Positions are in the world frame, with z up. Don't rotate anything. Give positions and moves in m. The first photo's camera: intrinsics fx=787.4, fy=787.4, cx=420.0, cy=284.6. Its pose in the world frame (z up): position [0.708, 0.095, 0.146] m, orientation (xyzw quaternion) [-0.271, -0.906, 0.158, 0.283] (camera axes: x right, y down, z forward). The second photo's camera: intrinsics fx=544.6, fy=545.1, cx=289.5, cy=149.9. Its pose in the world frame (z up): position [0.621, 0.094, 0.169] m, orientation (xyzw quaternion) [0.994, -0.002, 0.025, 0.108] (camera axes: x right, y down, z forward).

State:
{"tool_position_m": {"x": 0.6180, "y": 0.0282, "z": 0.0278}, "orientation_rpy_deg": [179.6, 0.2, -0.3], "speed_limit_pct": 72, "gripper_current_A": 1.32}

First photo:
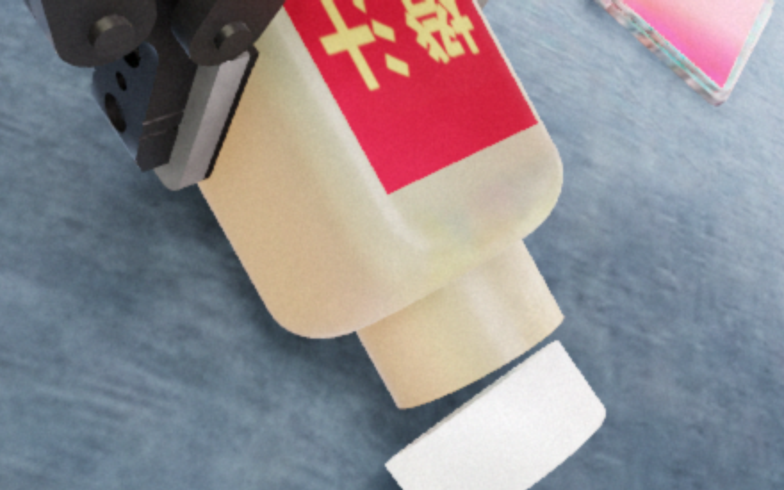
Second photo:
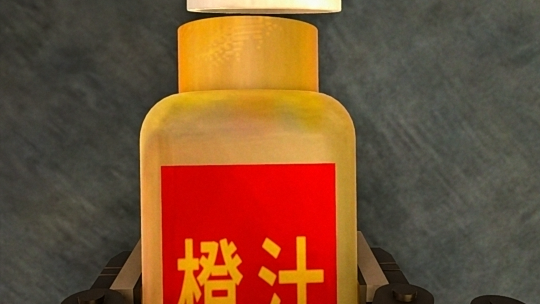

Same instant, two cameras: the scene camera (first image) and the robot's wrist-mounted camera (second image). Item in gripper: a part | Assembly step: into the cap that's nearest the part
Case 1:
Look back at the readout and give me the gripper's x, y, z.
{"x": 0.6180, "y": 0.0282, "z": 0.0278}
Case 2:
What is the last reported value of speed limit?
72%
